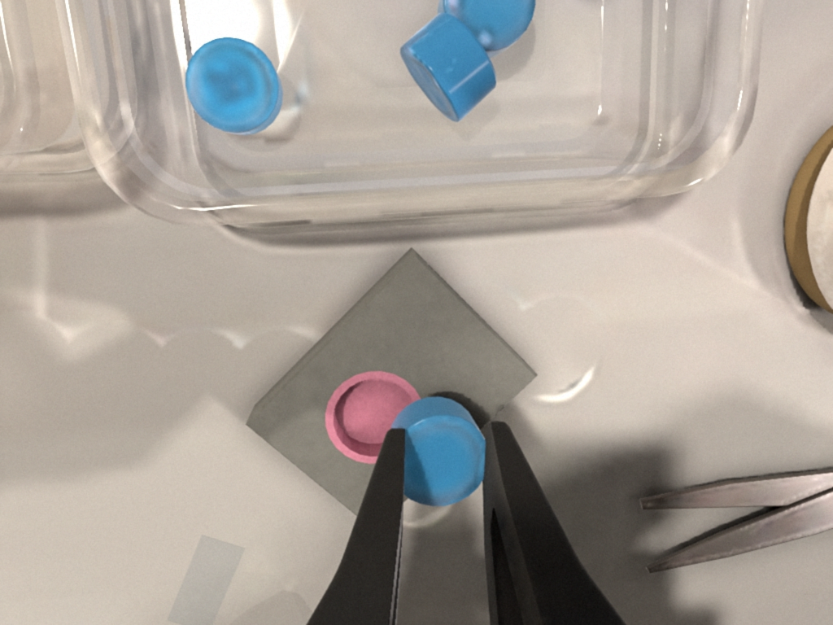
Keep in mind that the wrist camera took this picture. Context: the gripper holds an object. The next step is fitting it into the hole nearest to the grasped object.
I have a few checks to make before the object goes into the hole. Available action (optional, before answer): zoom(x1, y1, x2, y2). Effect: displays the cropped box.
zoom(300, 280, 600, 580)
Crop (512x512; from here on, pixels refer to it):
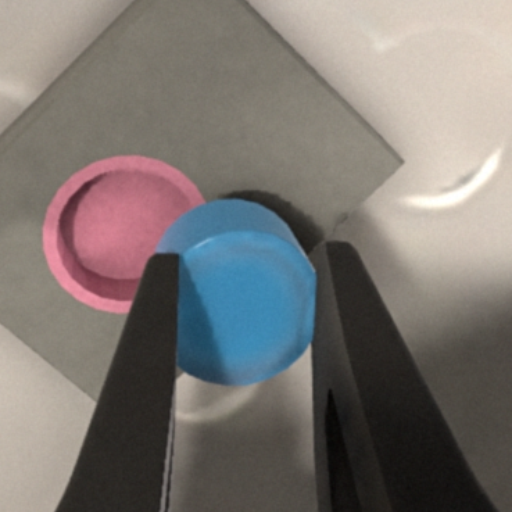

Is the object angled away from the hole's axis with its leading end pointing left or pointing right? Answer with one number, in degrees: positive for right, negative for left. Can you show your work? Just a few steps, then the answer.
Leading end at (225, 268)
10 mm back along its center line: (237, 305)
If it were straight, that would be at (236, 306)
The difference has a component of 1.2 px right
At about 8.57 px/mm, that's 1.2 / 8.57 = 0.1 mm
Its tail end leans asin(0.1 / 10) = 1° that way, so its leading end points left
=> -1
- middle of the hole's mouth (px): (127, 235)
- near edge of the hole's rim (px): (115, 169)
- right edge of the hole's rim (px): (198, 223)
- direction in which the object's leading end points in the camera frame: [-0.11, -0.21, 0.97]
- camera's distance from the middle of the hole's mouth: 13.7 cm
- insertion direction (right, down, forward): [-0.10, -0.22, 0.97]
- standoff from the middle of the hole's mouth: 15.1 mm
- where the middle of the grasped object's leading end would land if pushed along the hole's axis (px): (212, 221)
